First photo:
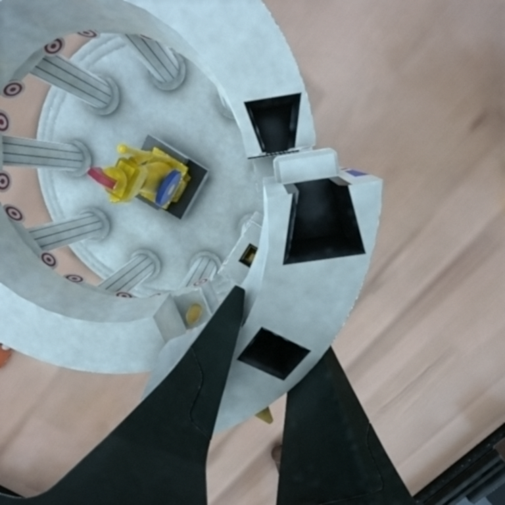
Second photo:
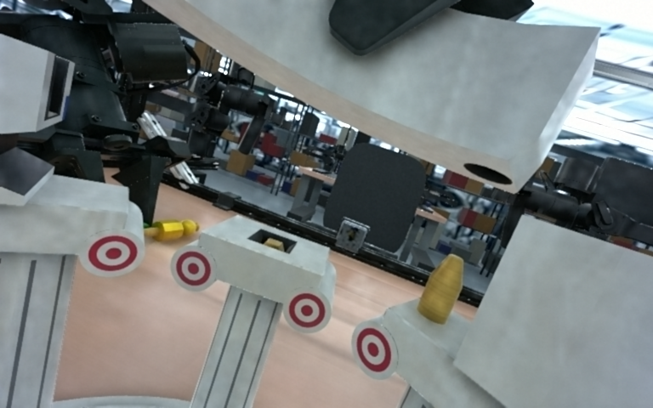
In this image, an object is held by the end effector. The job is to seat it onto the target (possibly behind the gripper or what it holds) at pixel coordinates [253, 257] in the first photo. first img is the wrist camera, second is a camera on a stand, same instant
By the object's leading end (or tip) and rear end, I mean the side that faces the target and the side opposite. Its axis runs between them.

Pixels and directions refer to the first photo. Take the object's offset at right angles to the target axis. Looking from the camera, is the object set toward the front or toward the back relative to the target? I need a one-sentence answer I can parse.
It is set toward the back.
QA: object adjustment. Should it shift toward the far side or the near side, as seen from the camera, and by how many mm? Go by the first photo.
Near side, 2.0 mm
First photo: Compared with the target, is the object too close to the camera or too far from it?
Too far
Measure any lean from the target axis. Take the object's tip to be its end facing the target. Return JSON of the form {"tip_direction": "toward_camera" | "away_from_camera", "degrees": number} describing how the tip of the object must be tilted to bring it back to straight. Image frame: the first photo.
{"tip_direction": "away_from_camera", "degrees": 9.7}
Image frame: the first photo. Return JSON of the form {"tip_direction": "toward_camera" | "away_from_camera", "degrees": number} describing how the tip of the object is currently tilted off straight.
{"tip_direction": "toward_camera", "degrees": 9.7}
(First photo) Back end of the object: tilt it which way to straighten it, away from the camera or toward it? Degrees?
Toward the camera, 9.7°
